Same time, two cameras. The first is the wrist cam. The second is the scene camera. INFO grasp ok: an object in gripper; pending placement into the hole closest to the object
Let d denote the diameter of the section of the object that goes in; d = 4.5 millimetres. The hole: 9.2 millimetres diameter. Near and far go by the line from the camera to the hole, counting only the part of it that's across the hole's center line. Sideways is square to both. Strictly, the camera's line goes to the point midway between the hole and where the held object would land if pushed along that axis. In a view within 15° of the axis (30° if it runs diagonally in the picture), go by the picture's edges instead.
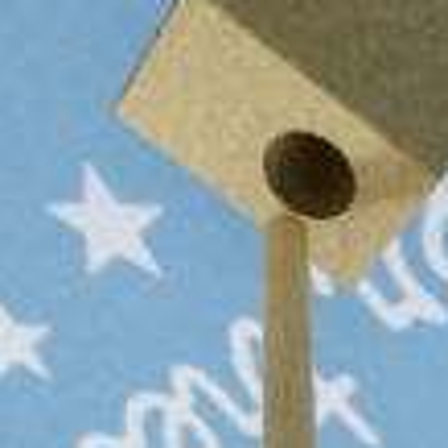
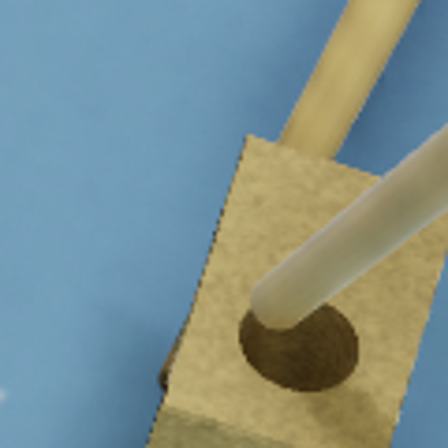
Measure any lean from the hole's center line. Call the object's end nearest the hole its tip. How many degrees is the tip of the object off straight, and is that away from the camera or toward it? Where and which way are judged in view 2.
19.4°, away from the camera
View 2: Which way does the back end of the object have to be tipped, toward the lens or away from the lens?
Away from the lens
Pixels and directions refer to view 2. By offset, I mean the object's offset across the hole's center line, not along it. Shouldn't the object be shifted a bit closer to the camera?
No
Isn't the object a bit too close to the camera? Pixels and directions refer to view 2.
Yes
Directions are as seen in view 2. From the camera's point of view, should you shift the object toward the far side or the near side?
The far side
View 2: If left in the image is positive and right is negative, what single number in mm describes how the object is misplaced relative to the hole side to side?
+3 mm
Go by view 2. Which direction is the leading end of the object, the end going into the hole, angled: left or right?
left
